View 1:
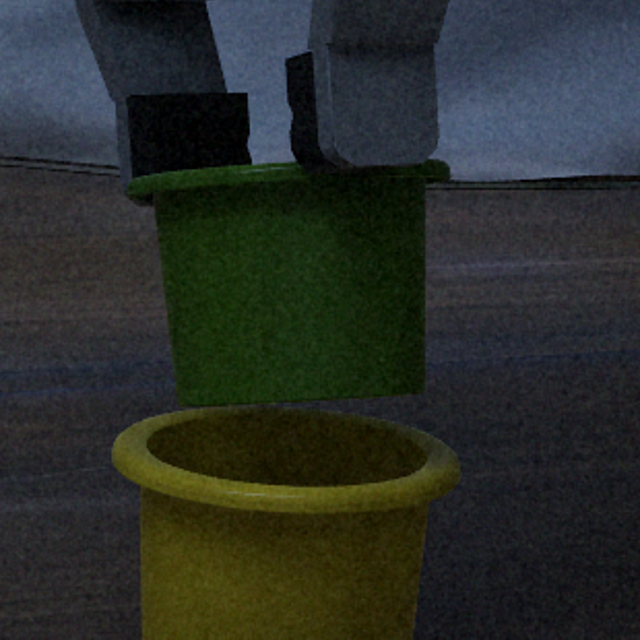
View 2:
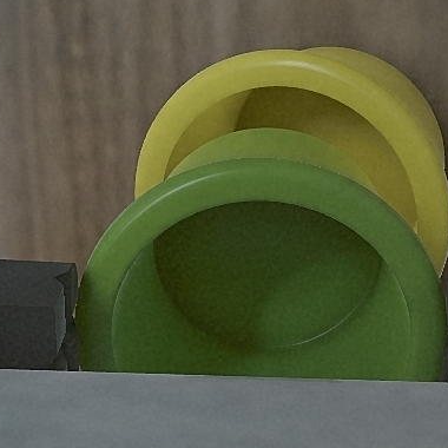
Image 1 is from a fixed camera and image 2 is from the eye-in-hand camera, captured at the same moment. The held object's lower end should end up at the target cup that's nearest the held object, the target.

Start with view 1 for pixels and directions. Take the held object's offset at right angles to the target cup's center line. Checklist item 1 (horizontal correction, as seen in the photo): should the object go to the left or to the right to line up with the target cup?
Left

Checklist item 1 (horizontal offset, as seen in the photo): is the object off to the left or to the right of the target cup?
Right

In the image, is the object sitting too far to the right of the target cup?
Yes

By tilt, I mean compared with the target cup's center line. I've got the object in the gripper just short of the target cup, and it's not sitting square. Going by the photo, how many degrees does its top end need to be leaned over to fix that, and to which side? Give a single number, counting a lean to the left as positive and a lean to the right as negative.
-6°

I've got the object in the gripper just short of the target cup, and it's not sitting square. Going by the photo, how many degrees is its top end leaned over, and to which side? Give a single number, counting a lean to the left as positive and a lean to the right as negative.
6°

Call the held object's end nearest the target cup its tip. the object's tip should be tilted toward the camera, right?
no

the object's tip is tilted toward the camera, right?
yes

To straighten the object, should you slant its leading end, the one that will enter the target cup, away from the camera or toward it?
away
